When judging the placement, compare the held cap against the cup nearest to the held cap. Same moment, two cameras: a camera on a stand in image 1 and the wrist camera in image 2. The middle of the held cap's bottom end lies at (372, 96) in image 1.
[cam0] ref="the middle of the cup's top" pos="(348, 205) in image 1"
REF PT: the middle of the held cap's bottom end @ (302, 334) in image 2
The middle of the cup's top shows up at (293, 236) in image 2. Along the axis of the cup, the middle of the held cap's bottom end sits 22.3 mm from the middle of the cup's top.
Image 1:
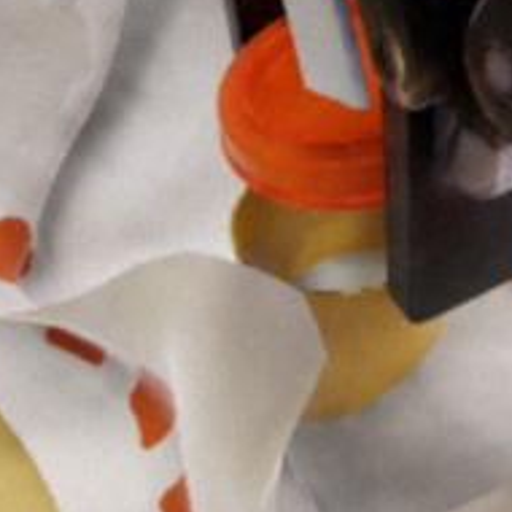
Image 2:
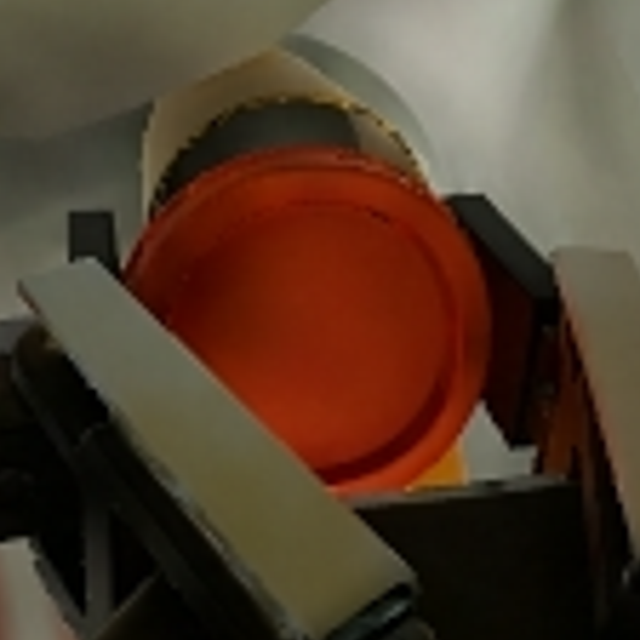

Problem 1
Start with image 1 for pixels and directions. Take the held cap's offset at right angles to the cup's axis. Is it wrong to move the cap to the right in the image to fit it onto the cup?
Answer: Yes

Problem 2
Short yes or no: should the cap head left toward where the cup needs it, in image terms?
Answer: Yes

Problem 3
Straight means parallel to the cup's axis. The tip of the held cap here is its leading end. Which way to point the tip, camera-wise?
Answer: Toward the camera.

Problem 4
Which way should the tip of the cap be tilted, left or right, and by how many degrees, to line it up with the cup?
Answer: Left, 6 degrees
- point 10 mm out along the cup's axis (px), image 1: (341, 159)
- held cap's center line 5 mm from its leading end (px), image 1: (365, 71)
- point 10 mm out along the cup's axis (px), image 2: (311, 261)
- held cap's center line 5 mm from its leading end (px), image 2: (311, 345)
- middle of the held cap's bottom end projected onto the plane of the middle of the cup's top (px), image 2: (265, 272)
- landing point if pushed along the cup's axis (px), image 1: (387, 204)

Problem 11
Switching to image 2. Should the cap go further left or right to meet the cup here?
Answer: right

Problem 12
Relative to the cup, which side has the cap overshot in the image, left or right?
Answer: Left

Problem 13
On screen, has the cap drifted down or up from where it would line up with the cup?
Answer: Down

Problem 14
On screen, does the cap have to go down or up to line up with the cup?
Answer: Up
